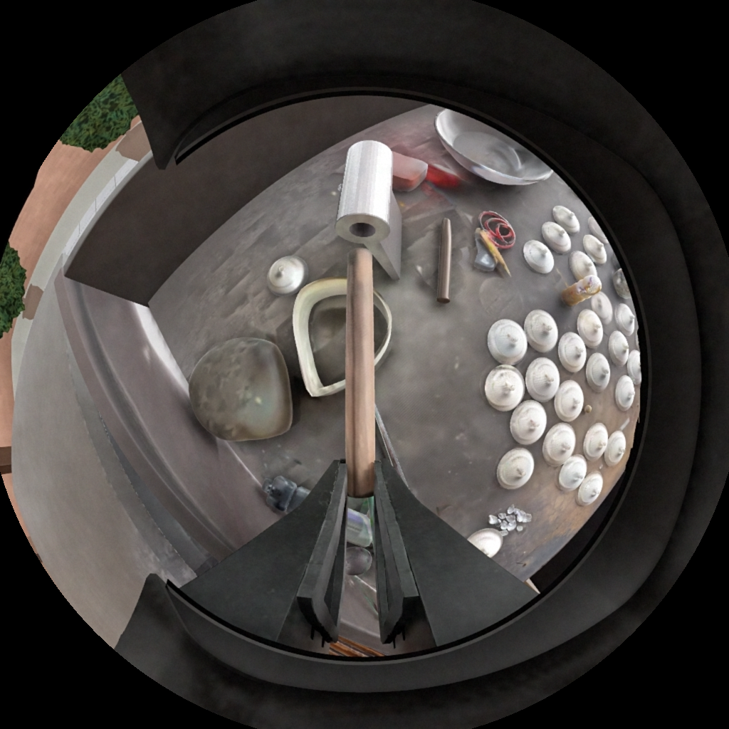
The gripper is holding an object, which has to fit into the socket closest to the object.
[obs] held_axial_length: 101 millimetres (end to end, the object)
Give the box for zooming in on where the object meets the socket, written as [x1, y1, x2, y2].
[310, 180, 470, 340]
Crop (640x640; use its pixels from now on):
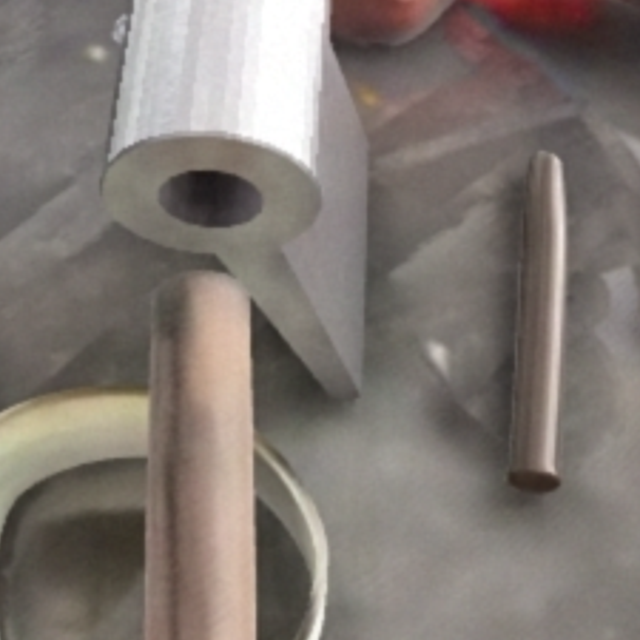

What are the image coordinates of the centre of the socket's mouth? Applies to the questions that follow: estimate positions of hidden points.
[210, 200]

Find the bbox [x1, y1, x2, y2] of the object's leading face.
[151, 269, 248, 325]

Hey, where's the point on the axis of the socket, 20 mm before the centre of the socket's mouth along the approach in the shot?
[195, 355]

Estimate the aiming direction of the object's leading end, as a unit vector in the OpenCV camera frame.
[-0.01, -0.98, 0.21]

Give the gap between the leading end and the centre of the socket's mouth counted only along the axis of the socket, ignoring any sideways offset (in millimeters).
10.0 mm

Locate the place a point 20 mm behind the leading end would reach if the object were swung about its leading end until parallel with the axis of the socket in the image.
[185, 460]

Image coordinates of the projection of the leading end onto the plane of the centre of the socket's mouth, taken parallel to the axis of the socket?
[207, 226]

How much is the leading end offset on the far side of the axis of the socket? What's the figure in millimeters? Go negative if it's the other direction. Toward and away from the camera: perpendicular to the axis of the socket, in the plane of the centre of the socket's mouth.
5.7

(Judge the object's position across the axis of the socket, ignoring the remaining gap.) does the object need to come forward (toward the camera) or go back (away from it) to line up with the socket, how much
forward, 5.7 mm

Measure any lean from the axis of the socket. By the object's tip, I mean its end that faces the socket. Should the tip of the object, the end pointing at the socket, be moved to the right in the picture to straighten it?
Yes

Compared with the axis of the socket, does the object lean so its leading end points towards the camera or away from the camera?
Away

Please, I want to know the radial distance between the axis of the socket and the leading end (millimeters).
5.7 mm
